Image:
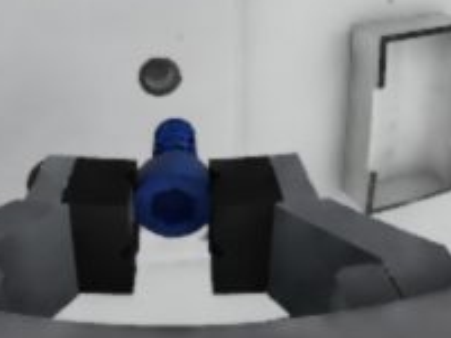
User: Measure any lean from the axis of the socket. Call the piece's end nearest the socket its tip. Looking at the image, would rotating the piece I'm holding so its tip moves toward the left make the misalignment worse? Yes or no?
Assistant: No
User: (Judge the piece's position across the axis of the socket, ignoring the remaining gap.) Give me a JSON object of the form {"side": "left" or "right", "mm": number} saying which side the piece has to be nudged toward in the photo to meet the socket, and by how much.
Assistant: {"side": "right", "mm": 2}
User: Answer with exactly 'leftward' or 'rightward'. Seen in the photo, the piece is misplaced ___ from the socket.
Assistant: leftward
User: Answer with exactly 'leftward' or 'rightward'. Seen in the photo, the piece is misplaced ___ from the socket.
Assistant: leftward
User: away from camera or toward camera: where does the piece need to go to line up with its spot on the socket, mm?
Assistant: away from camera, 5 mm
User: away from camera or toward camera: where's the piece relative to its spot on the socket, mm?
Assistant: toward camera, 5 mm
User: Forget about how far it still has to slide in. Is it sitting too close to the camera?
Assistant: Yes
